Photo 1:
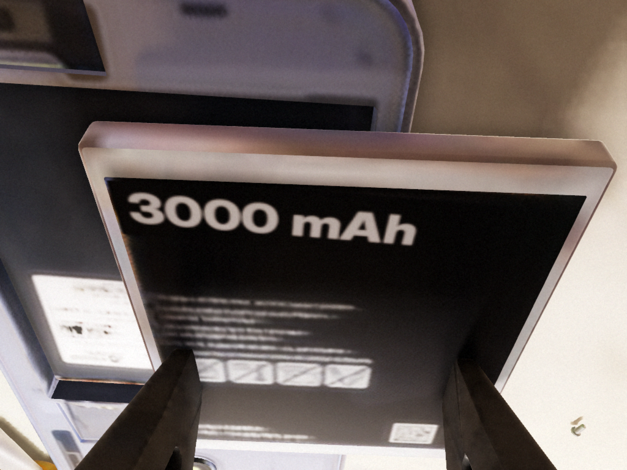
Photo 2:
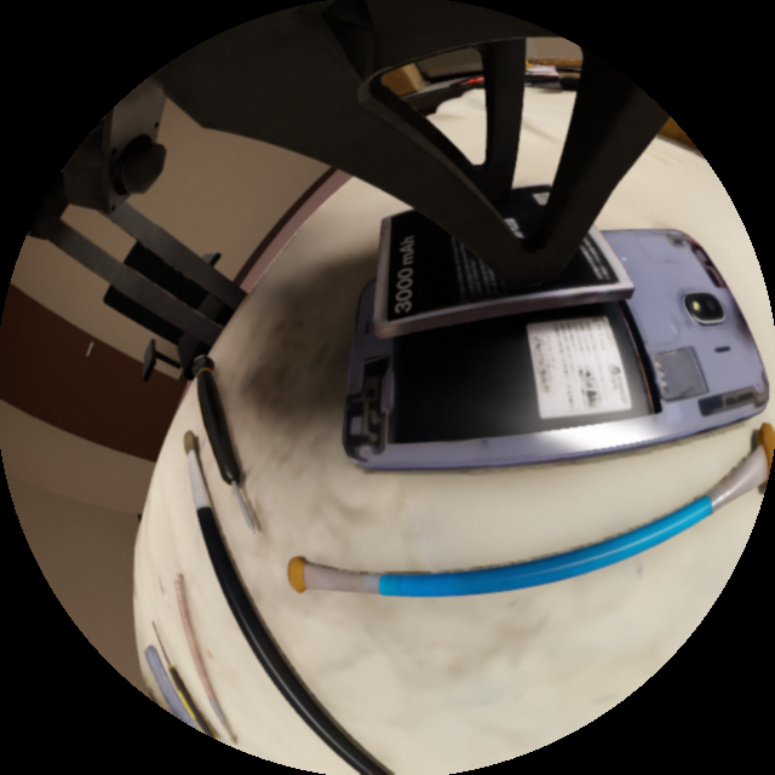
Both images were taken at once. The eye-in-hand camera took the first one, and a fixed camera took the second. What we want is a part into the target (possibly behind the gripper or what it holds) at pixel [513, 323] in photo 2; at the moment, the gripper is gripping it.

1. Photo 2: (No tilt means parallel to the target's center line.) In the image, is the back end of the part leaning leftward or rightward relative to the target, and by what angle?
Rightward, 3°

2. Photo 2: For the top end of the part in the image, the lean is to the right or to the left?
right

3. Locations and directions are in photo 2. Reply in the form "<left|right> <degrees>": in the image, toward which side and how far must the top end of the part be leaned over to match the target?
left 3

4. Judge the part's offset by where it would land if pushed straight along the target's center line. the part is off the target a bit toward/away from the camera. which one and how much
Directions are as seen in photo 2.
away, 29 mm

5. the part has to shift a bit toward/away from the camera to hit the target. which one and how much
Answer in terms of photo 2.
toward, 29 mm

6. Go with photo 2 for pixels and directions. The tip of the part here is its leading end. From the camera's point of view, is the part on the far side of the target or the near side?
The far side

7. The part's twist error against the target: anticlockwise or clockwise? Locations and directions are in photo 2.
The twist error is anticlockwise.

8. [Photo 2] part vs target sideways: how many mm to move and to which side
3 mm, right

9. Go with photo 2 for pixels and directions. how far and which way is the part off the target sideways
3 mm left
